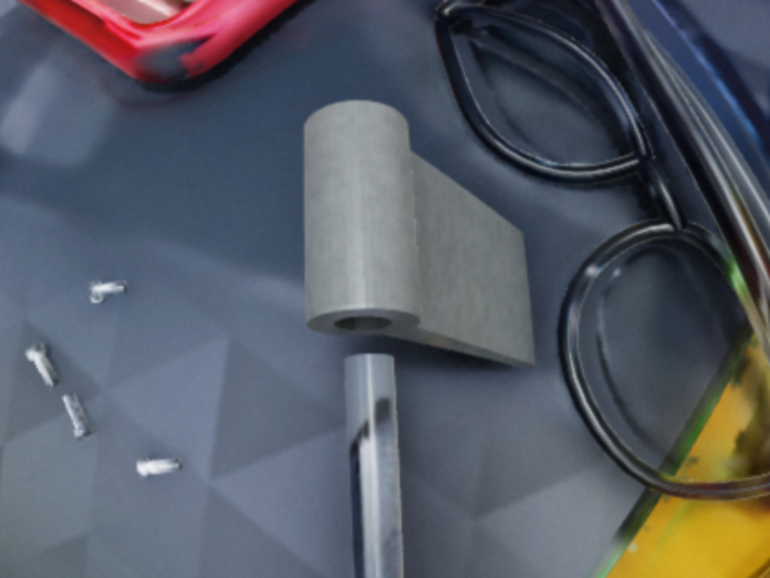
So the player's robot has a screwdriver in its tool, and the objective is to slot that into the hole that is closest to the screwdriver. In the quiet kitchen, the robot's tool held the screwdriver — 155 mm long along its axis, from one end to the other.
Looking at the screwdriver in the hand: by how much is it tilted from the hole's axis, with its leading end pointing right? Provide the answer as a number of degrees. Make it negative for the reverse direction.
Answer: -1
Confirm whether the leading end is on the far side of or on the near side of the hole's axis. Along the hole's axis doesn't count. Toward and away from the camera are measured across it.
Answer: Far side
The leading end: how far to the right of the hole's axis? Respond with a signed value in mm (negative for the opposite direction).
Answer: 0.6
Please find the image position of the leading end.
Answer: [368, 358]
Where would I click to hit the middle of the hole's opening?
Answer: [363, 323]
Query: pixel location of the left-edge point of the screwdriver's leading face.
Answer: [344, 359]
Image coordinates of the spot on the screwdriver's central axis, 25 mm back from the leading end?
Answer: [376, 531]
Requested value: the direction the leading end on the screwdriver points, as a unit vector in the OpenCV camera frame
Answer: [-0.04, -1.00, 0.08]
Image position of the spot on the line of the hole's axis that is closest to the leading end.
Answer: [364, 349]
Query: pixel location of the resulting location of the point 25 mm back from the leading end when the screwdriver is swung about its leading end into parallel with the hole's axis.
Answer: [374, 531]
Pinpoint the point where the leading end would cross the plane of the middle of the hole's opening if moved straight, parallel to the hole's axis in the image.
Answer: [367, 334]
